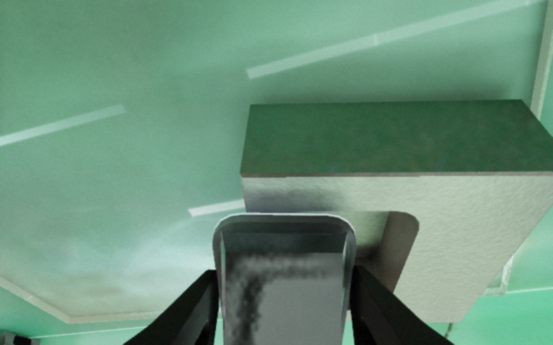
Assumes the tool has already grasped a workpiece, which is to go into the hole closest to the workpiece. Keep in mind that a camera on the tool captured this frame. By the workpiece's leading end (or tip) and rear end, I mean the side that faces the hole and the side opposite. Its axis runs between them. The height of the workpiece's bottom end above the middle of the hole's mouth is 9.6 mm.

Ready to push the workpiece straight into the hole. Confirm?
No. Tilt the workpiece's rear end 13° away from the camera, pivoting on its leading end. Shift the workpiece 2.13 cm right and 0.42 cm away from the camera. Then push it straight in.
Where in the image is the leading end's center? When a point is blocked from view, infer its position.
(283, 289)
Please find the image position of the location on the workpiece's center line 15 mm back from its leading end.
(283, 327)
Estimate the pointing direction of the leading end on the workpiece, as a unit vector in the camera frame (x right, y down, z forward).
[0.03, -0.52, 0.85]
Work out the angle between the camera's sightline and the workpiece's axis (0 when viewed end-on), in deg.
50
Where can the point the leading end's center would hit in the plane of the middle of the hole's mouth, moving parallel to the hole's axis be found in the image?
(284, 265)
